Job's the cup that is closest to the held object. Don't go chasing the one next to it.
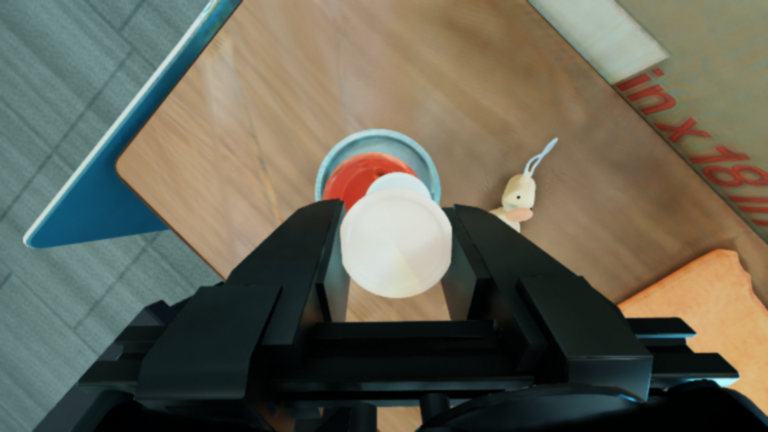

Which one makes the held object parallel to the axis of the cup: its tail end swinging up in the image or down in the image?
Up
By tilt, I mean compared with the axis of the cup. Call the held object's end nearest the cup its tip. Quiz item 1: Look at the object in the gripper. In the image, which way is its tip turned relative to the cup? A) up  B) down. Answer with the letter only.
A
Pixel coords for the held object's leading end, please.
(397, 206)
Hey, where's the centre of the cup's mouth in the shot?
(373, 205)
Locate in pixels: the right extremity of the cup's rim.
(421, 205)
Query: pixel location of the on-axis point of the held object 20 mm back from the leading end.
(396, 217)
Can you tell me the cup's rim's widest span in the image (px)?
95
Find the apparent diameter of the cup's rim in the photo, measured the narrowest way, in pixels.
93
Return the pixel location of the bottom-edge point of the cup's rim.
(373, 252)
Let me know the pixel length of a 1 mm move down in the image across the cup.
2.2
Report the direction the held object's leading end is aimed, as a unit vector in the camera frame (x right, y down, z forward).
[0.06, -0.24, 0.97]
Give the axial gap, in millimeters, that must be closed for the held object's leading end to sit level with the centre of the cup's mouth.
Can't tell exactly when looking along the axis: probably 0 to 10 mm. A side view would settle it.
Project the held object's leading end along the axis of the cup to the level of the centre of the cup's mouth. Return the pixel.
(397, 205)
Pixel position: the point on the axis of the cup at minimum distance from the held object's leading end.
(372, 205)
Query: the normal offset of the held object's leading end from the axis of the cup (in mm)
11.1
